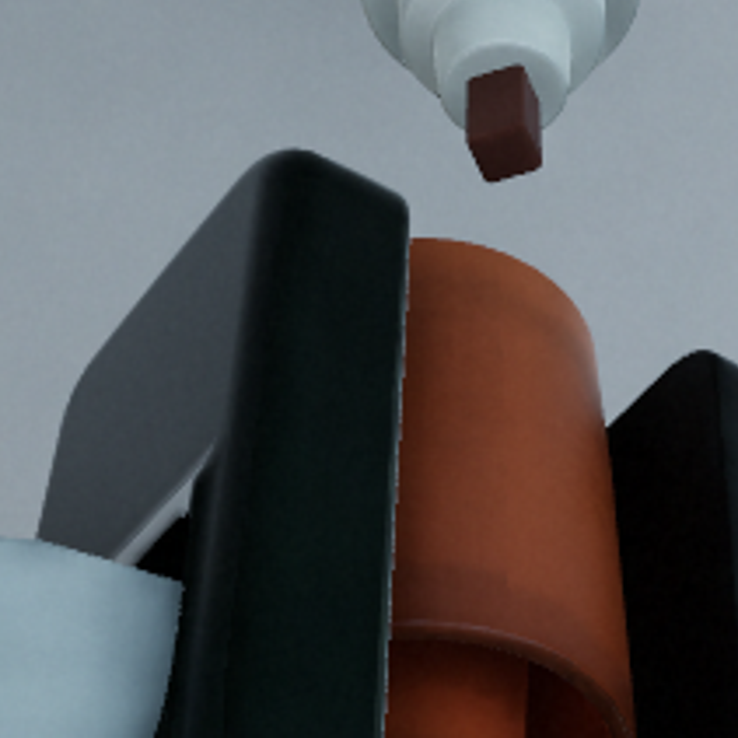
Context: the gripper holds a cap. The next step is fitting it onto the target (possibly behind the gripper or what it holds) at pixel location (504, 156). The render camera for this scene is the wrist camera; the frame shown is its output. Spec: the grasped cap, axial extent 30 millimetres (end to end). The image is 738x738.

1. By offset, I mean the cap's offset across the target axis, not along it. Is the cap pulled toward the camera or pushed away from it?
pushed
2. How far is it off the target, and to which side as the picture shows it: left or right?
4.4 mm to the left
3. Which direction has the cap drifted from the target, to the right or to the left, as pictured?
It has drifted to the left.
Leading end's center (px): (422, 367)
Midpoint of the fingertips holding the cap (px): (443, 380)
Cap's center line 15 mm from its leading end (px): (417, 587)
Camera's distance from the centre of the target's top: 13.5 cm
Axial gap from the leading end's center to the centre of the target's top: 15.4 mm
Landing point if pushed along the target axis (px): (427, 181)
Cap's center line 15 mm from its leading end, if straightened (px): (416, 589)
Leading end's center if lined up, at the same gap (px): (507, 341)
